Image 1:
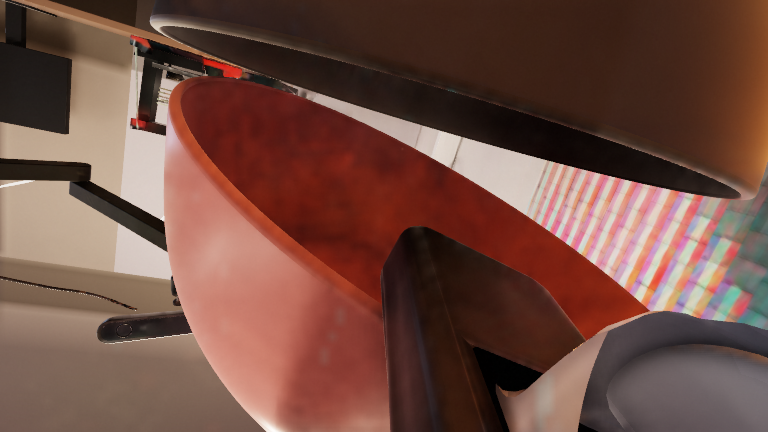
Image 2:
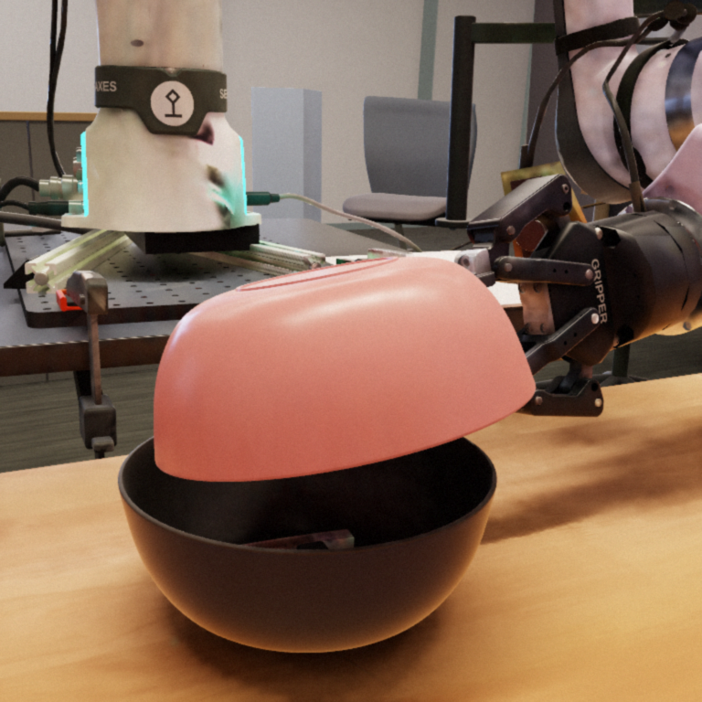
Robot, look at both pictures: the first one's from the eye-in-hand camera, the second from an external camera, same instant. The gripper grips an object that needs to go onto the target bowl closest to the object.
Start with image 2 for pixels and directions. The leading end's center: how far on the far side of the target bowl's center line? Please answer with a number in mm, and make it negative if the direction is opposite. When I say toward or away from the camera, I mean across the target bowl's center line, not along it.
-2.5
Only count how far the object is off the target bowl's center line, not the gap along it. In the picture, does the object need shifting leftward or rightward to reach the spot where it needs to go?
It needs shifting leftward.
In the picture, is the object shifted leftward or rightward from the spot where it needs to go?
It's shifted rightward.
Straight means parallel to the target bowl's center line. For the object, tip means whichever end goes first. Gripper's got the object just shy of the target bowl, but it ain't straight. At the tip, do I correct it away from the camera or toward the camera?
Away
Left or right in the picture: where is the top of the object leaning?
Left
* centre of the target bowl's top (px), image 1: (433, 121)
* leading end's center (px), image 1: (448, 196)
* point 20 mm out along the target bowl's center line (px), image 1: (417, 173)
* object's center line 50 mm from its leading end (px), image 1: (382, 302)
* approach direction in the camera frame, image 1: [0.28, -0.93, -0.25]
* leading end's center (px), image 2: (345, 416)
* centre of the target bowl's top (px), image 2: (309, 463)
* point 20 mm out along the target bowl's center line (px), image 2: (309, 421)
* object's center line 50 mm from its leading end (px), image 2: (323, 307)
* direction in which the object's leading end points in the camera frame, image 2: [0.19, 0.97, 0.15]
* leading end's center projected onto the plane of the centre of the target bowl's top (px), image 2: (344, 465)
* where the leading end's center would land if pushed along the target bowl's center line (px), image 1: (471, 130)
